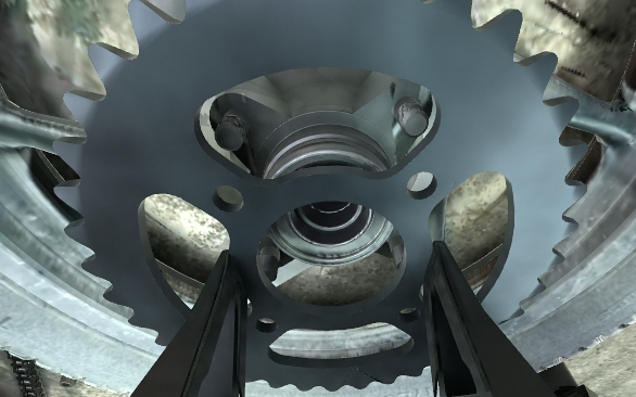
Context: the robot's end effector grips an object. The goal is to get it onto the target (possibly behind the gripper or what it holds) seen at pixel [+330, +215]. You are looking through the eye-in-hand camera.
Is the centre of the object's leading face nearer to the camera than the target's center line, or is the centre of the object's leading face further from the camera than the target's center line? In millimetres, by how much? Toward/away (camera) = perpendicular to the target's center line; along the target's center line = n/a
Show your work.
Leading end at (332, 256), target at (330, 215)
Gap along the axis ≈ 8.6 mm
Pushed straight on, it lands at (331, 244)
Its miss has a component of 28.4 px further from the camera
Scale that way ≈ 1.97 px/mm
Offset = 28.4 / 1.97 = 14.4 mm
Answer: further, 14.4 mm
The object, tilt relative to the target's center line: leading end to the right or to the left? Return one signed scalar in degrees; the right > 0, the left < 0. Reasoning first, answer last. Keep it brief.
Leading end at (332, 256)
10 mm back along its center line: (332, 273)
If it were straight, that would be at (332, 273)
The difference has a component of 0.3 px to the left
At about 2.57 px/mm, that's 0.3 / 2.57 = 0.1 mm
Its back end leans asin(0.1 / 10) = 1° that way, so its leading end points to the right
Answer: 1
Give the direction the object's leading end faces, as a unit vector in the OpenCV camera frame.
[-0.05, -0.64, 0.77]
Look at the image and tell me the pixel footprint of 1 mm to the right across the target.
2.5
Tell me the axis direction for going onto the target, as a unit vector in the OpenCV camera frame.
[-0.06, -0.64, 0.76]
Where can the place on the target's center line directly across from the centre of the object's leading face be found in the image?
(330, 228)
